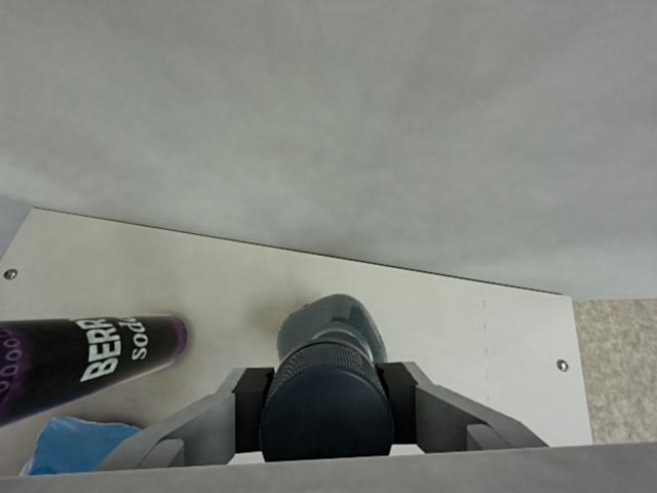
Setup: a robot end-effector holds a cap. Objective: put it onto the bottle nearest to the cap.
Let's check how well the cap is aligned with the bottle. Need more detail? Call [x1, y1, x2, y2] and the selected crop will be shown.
[230, 273, 450, 493]
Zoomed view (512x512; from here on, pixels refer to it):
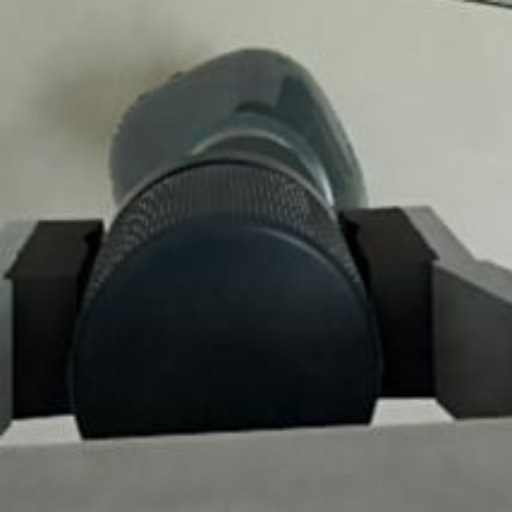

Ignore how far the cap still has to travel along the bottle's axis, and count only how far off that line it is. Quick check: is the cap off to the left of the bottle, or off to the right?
It's off to the left.

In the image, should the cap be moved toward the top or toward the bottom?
Top

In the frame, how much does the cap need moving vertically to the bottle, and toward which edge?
2.4 mm, toward the top edge

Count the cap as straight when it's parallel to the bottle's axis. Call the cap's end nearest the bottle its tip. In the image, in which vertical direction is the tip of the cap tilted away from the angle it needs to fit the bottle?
Up

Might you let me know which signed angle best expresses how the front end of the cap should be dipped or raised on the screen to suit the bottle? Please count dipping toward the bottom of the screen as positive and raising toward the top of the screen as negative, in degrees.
+15°

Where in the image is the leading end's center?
[222, 274]

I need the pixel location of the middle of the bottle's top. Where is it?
[249, 226]

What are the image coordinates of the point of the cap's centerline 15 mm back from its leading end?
[226, 353]

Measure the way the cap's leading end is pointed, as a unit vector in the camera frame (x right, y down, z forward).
[-0.04, 0.01, 1.00]

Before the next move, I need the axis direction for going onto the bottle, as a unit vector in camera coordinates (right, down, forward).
[-0.03, 0.28, 0.96]

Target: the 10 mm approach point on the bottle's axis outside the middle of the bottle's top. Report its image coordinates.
[252, 242]

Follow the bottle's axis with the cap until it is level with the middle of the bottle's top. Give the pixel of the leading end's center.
[221, 241]

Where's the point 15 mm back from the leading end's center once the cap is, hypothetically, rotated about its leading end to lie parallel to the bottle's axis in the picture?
[224, 318]
